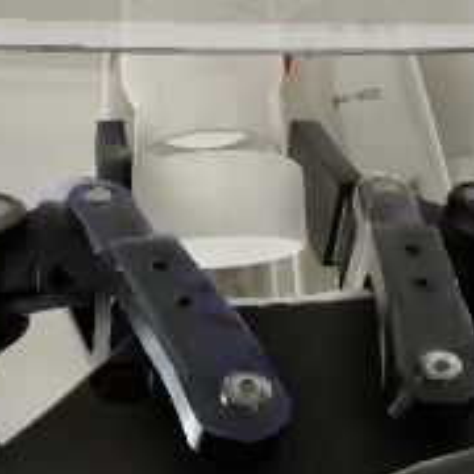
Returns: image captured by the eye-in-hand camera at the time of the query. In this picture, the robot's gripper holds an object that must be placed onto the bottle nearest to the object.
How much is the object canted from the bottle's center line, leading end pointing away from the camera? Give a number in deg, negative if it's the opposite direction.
-10
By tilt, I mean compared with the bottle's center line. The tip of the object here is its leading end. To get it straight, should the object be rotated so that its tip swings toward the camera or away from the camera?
Away from the camera
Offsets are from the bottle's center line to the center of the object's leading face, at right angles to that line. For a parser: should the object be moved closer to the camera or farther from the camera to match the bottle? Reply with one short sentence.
It should be moved farther from the camera.
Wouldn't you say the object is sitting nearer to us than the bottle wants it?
Yes
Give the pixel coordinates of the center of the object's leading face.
(210, 179)
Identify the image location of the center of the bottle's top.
(209, 167)
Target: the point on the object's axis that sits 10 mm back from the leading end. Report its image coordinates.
(212, 219)
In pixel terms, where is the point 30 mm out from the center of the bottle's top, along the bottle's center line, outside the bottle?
(214, 280)
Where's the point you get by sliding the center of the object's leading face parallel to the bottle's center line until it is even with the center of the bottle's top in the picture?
(209, 159)
